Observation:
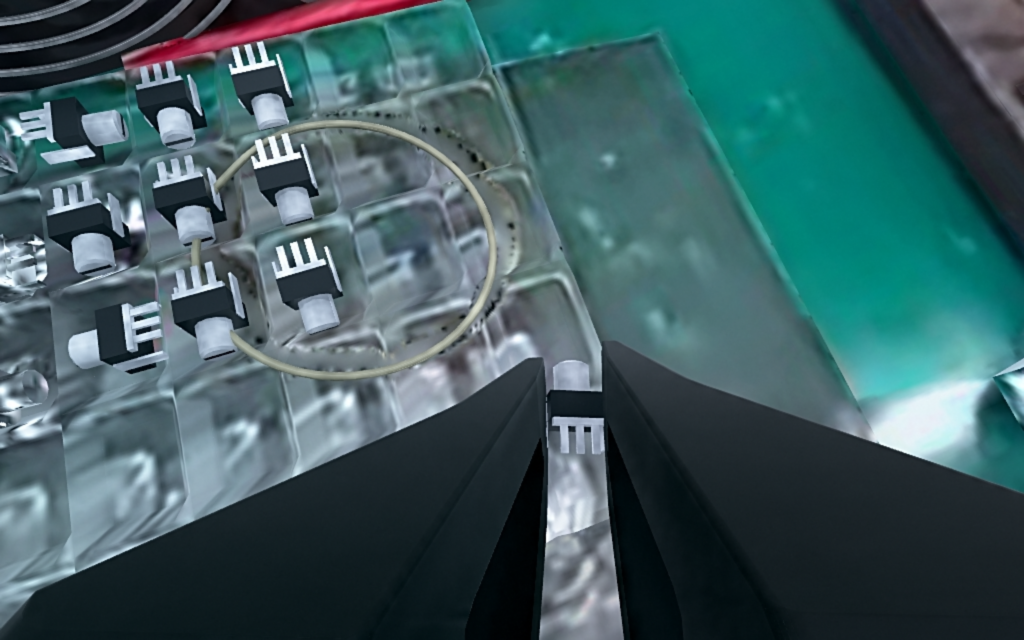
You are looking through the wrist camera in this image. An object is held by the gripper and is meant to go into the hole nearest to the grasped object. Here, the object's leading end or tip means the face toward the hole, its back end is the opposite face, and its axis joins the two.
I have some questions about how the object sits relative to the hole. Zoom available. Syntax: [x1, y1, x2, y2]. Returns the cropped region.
[400, 270, 770, 640]
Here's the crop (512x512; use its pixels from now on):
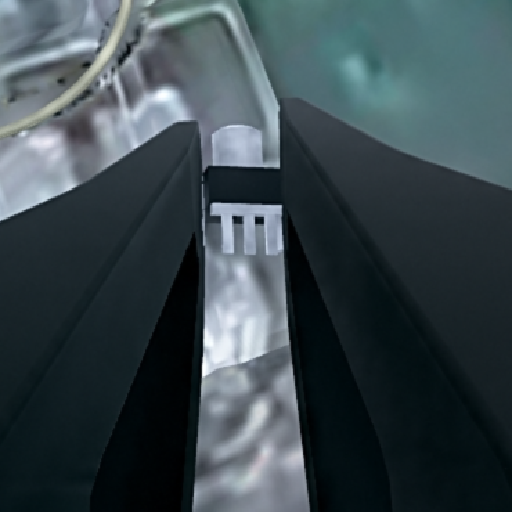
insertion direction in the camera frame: [-0.05, 0.34, 0.94]
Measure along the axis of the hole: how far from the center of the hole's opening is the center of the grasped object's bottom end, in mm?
Unclear from nearly end-on: about 0 to 8 mm. A side view would settle it.
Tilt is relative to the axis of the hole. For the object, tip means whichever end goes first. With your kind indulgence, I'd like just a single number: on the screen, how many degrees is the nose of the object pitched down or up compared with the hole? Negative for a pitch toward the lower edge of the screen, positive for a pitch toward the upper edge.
-5°
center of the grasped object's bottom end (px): [231, 206]
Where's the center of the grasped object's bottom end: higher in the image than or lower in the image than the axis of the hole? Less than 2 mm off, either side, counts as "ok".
higher
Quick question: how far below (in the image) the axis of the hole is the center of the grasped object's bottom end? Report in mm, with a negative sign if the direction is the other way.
-5.0
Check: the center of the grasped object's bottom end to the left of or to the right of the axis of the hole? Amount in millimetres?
3.0 mm left
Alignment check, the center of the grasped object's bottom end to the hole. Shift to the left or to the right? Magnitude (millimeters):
3.0 mm right
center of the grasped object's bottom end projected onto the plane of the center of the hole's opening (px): [229, 208]
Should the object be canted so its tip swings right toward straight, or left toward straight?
Right
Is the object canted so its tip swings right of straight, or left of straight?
Left
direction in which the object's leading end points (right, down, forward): [-0.13, 0.41, 0.90]
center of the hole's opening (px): [254, 246]
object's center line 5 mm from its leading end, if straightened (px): [236, 198]
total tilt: 6°
